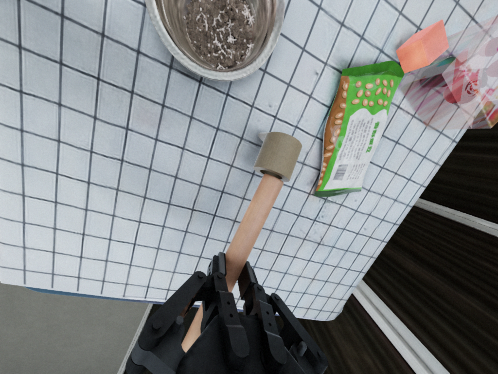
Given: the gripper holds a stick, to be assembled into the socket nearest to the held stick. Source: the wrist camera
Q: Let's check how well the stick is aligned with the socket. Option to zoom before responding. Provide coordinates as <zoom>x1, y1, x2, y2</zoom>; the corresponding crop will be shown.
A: <zoom>220, 130, 330, 240</zoom>
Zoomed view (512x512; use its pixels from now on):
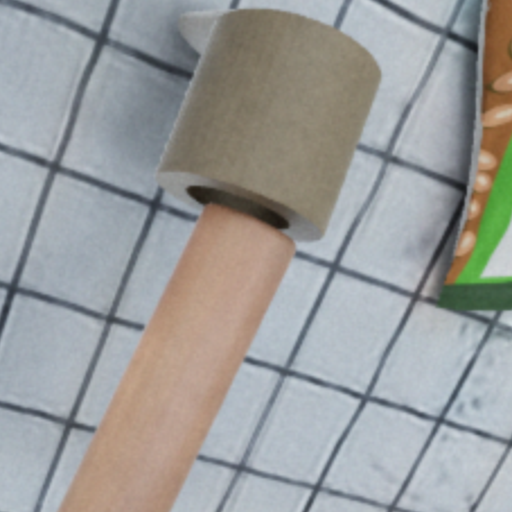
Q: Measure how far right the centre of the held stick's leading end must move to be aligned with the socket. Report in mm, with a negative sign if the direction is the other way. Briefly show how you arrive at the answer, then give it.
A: Leading end at (252, 222), socket at (237, 208)
Gap along the axis ≈ 3.3 mm
Pushed straight in, it lands at (256, 211)
Its miss has a component of 19.3 px right
Scale that way ≈ 3.82 px/mm
Offset = 19.3 / 3.82 = 5.1 mm
So: -5.1
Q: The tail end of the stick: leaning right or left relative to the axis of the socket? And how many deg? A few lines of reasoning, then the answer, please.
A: Leading end at (252, 222)
50 mm back along its center line: (168, 397)
If it were straight, that would be at (183, 405)
The difference has a component of 17.2 px left
At about 3.93 px/mm, that's 17.2 / 3.93 = 4.4 mm
Its tail end leans asin(4.4 / 50) = 5° that way, so its leading end points right
So: 5° left
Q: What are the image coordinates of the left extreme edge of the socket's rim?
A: (185, 189)
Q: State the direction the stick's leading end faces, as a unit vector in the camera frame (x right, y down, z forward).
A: [0.44, -0.90, 0.01]
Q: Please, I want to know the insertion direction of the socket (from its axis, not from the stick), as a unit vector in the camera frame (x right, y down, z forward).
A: [0.36, -0.93, 0.09]
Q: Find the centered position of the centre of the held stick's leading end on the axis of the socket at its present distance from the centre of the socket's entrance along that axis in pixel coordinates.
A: (232, 219)
